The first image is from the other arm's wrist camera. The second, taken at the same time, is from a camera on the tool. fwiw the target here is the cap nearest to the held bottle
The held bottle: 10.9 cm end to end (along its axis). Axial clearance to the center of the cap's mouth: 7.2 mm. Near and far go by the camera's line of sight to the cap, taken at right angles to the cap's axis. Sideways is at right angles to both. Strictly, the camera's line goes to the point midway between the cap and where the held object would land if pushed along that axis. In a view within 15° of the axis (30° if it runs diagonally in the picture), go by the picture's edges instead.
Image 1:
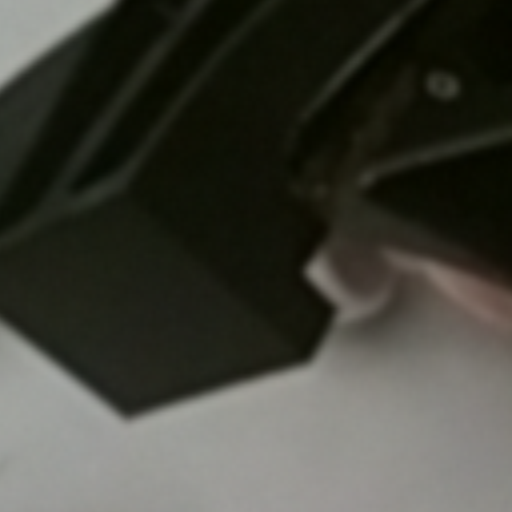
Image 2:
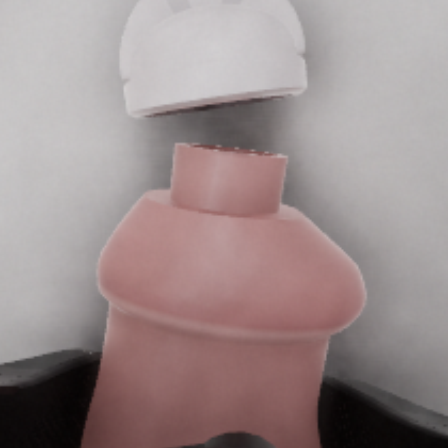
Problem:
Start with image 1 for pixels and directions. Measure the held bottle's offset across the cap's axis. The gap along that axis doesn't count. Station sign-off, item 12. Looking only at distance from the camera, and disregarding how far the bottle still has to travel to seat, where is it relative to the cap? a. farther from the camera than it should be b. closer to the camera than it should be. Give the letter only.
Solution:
a
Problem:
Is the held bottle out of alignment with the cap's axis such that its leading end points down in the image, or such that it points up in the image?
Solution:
Up
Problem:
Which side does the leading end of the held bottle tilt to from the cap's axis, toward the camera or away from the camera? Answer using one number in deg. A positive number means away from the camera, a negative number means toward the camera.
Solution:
12
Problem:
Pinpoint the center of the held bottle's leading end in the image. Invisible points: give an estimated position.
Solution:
[411, 203]
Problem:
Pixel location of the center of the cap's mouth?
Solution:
[356, 217]
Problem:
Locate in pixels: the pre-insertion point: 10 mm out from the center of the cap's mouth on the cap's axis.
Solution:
[424, 198]
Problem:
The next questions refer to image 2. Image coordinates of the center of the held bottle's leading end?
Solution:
[231, 149]
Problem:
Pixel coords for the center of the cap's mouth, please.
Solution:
[216, 106]
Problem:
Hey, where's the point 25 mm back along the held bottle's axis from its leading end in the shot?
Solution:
[212, 289]
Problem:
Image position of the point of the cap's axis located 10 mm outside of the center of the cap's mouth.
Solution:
[223, 168]
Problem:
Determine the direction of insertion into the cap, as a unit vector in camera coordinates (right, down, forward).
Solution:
[-0.14, -0.95, -0.27]
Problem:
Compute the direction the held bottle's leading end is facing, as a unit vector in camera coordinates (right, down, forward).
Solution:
[0.11, -0.96, -0.27]
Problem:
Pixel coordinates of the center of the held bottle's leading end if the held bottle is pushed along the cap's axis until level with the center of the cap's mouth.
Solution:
[226, 105]
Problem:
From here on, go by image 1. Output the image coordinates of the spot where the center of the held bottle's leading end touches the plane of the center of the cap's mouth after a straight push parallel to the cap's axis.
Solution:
[363, 216]
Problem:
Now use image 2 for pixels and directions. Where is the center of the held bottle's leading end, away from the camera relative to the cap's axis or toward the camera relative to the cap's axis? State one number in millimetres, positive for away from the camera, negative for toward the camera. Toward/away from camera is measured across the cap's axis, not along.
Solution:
1.5
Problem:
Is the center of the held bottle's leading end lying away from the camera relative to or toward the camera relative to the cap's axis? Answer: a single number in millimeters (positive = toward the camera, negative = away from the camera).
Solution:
-1.5
